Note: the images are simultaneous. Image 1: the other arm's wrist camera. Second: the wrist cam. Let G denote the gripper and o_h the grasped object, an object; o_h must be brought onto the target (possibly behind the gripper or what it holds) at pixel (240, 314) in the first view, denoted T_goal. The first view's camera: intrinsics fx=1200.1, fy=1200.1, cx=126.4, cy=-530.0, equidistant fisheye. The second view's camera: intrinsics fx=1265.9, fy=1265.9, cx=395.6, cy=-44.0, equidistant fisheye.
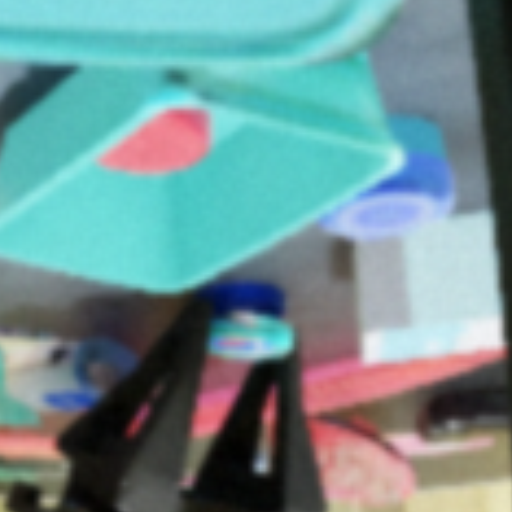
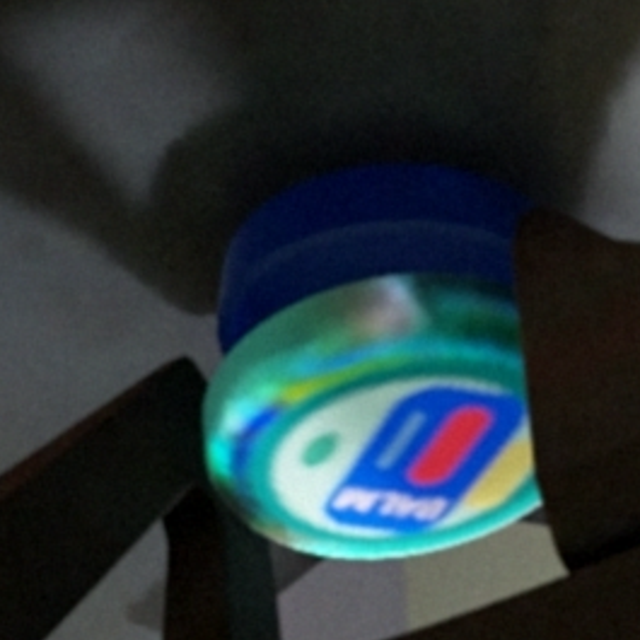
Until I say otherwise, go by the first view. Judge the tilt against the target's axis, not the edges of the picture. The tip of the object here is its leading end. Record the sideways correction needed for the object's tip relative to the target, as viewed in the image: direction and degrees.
Left, 8°
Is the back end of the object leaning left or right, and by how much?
Left, 8°
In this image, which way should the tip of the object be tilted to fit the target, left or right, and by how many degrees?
Left, 8 degrees
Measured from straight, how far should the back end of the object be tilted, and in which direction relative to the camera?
3°, away from the camera
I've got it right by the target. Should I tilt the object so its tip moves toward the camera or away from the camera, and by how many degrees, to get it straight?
Tip toward the camera, 3°
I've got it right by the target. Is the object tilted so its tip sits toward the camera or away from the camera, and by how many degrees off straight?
Tip away from the camera, 3°
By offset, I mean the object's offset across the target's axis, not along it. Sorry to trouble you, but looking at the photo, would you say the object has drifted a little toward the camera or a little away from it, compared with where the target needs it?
toward
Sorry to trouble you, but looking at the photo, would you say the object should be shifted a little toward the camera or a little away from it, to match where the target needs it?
away
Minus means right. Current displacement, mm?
-1.5 mm
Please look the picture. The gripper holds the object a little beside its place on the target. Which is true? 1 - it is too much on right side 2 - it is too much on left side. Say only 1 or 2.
1
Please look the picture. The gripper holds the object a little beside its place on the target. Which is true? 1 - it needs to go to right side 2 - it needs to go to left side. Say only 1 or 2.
2
